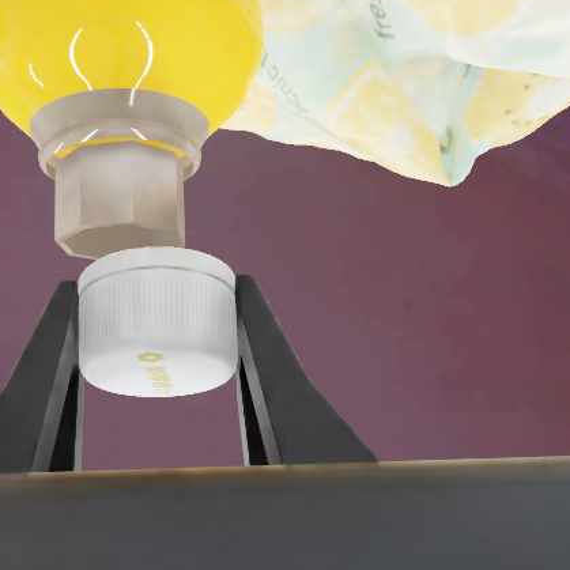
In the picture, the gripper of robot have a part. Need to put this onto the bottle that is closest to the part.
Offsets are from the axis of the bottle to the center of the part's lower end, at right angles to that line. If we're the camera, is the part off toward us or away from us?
away from us
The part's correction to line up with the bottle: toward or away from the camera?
Toward
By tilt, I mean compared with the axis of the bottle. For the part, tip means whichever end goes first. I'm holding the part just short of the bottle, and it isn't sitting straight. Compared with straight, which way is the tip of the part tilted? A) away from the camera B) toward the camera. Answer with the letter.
A
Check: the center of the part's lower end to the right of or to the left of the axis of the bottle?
Right
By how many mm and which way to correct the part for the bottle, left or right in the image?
7 mm left
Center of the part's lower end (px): (157,283)
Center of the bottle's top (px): (121,243)
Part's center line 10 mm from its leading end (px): (157,329)
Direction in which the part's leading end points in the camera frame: [-0.01, -0.92, 0.40]
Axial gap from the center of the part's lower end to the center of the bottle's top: 7 mm
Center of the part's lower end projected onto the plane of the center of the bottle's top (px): (156,248)
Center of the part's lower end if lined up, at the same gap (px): (121,279)
